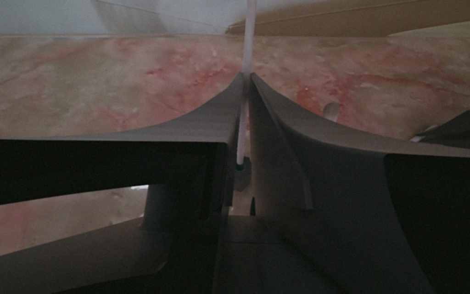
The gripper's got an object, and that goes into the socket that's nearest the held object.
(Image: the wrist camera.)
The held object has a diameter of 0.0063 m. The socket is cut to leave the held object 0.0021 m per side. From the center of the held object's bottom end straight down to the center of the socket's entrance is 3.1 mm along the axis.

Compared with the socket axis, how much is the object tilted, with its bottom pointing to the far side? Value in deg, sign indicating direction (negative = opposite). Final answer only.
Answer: -10
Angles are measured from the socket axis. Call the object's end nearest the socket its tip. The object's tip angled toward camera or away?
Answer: toward
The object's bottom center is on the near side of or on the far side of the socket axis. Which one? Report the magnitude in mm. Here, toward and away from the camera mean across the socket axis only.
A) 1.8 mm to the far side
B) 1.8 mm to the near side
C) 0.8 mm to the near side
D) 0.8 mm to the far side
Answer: A
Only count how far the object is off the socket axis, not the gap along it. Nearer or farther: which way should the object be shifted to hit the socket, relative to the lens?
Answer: Nearer
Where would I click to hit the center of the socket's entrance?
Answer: (239, 166)
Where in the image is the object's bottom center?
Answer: (239, 163)
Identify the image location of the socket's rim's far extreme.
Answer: (240, 161)
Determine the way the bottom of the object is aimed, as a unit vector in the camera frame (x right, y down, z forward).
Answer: [-0.02, 0.64, 0.77]
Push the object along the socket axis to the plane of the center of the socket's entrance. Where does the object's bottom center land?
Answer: (239, 164)
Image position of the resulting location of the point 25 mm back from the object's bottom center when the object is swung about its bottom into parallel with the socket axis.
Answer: (241, 151)
